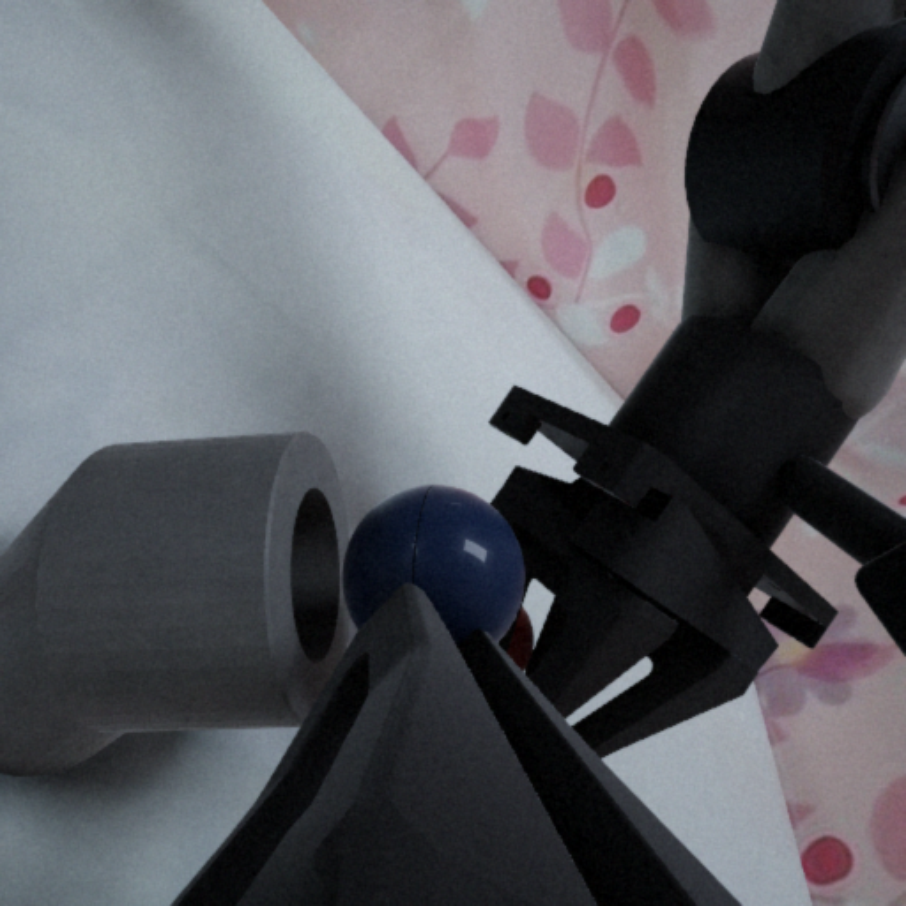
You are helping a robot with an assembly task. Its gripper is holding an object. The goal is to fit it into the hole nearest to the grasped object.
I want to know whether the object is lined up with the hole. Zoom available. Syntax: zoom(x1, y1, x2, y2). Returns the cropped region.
zoom(230, 310, 600, 680)
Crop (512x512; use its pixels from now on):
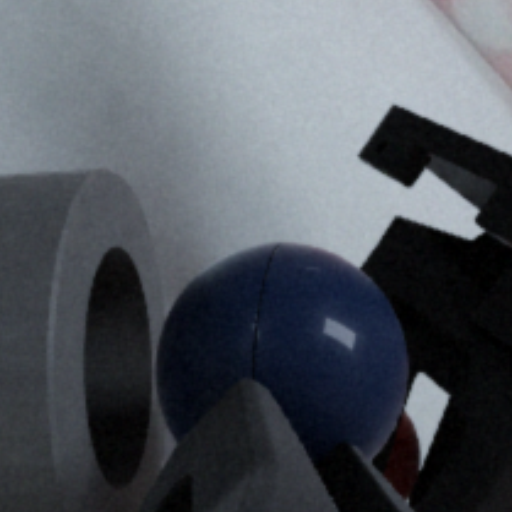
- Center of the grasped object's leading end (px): (162, 362)
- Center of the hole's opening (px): (122, 365)
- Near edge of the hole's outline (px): (83, 367)
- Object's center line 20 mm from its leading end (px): (300, 368)
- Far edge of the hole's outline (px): (152, 363)
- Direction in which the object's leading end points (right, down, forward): [-0.98, 0.00, 0.18]
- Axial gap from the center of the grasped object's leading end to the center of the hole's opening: 8 mm
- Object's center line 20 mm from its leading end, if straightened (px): (302, 356)
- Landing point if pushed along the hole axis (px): (109, 365)
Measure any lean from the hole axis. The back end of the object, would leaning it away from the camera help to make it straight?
Yes
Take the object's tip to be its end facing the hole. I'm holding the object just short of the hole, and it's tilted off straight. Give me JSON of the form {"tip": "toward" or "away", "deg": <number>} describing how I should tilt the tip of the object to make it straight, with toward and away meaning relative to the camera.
{"tip": "toward", "deg": 4.9}
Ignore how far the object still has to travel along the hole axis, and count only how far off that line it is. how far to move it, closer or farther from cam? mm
farther, 6 mm
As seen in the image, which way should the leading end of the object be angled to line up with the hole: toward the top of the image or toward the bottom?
bottom
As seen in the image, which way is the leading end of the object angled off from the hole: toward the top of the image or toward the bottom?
top
